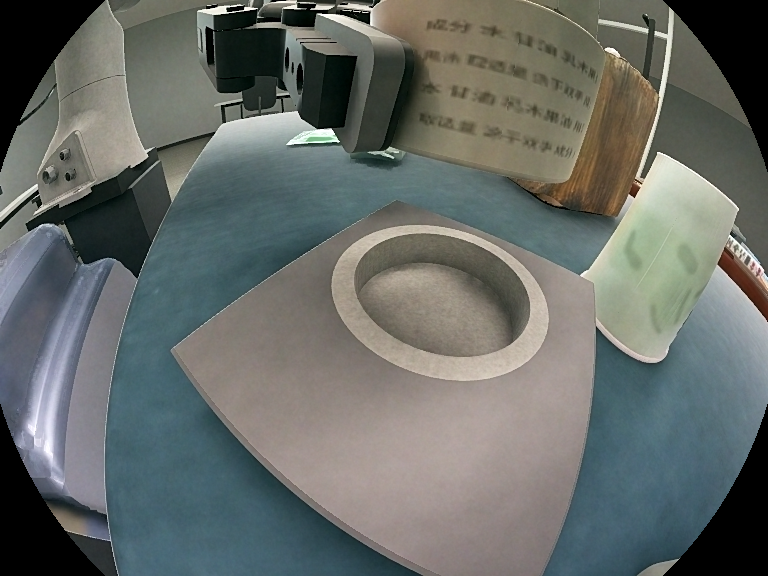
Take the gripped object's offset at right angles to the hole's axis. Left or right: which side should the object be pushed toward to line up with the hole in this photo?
right

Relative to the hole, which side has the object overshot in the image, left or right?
Left

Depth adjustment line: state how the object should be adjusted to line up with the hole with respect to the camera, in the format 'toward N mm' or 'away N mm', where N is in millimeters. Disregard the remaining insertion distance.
toward 4.7 mm

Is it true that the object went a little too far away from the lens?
Yes

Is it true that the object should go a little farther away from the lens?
No
